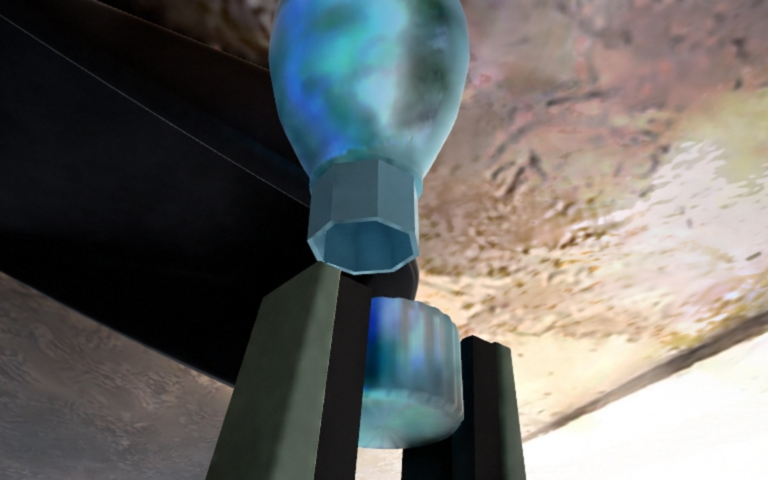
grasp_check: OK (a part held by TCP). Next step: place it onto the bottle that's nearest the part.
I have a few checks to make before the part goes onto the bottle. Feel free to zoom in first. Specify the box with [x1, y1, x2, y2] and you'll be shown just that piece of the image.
[120, 130, 470, 480]
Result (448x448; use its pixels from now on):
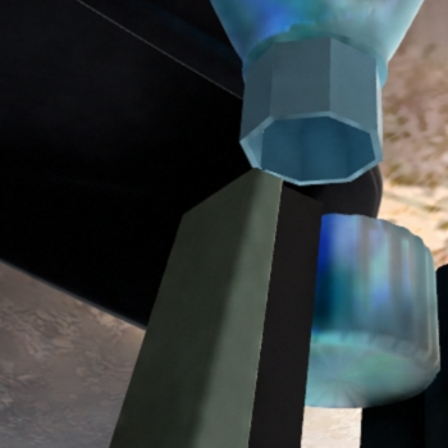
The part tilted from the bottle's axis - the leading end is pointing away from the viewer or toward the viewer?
away
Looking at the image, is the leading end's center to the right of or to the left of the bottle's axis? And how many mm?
right, 5.0 mm
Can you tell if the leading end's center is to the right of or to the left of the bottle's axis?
right
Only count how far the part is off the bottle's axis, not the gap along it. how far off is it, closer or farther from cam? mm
farther, 1.4 mm
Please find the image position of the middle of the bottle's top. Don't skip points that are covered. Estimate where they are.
[312, 151]
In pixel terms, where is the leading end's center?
[339, 262]
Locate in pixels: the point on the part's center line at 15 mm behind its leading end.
[337, 348]
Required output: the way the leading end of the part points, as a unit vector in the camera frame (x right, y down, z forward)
[0.02, -0.79, 0.61]
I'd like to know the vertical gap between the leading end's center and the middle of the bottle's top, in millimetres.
21.0 mm
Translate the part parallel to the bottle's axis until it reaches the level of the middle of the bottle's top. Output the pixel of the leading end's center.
[339, 155]
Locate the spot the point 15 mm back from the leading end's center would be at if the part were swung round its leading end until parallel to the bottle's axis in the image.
[338, 351]
